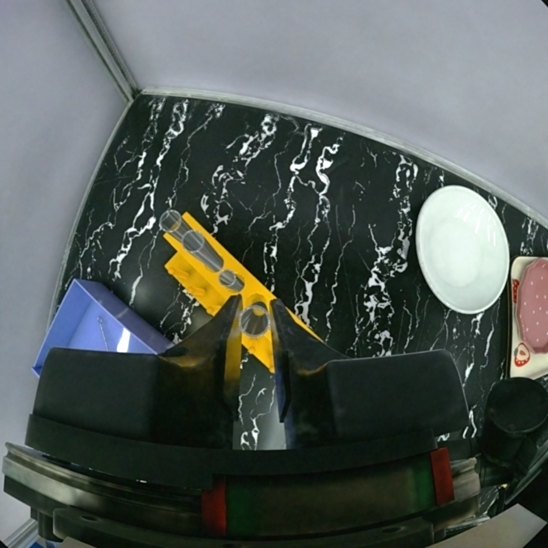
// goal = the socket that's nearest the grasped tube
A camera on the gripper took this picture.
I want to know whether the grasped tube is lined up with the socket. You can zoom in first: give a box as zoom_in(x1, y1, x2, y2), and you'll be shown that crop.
zoom_in(210, 260, 310, 360)
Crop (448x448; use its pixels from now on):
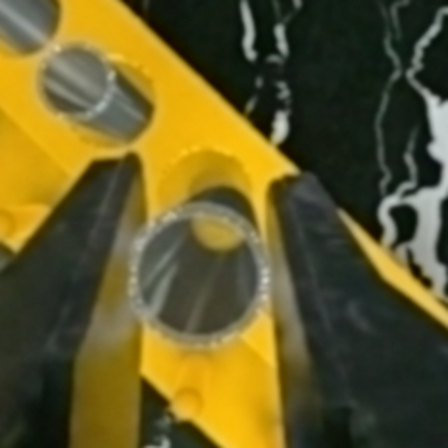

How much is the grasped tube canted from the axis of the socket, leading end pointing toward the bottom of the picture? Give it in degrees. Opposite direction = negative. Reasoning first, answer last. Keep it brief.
Leading end at (222, 217)
50 mm back along its center line: (217, 229)
If it were straight, that would be at (218, 224)
The difference has a component of 5.2 px toward the bottom of the picture
At about 5.47 px/mm, that's 5.2 / 5.47 = 1.0 mm
Its back end leans asin(1.0 / 50) = 1° that way, so its leading end points toward the top of the picture
Answer: -1

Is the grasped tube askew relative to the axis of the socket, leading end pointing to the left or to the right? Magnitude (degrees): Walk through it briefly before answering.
Leading end at (222, 217)
50 mm back along its center line: (217, 229)
If it were straight, that would be at (218, 224)
The difference has a component of 0.6 px to the left
At about 5.5 px/mm, that's 0.6 / 5.5 = 0.1 mm
Its back end leans asin(0.1 / 50) = 0° that way
Answer: 0°

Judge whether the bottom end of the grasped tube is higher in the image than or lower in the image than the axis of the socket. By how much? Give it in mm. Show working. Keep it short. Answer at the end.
Leading end at (222, 217), socket at (205, 193)
Gap along the axis ≈ 22.5 mm
Pushed straight in, it lands at (223, 215)
Its miss has a component of 22.2 px toward the bottom of the picture
Scale that way ≈ 4.16 px/mm
Offset = 22.2 / 4.16 = 5.3 mm
Answer: Lower, 5.3 mm

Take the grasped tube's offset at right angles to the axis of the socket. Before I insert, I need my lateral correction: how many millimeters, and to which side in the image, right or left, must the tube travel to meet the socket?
4.2 mm, left

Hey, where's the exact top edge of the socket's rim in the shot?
(206, 147)

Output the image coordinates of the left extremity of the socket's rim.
(159, 193)

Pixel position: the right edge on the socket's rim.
(252, 193)

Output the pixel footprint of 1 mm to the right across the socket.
4.2

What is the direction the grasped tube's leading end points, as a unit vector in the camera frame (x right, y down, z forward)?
[-0.03, 0.08, 1.00]

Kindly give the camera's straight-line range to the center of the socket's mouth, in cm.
30.3 cm

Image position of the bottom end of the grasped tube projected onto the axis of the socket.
(203, 193)
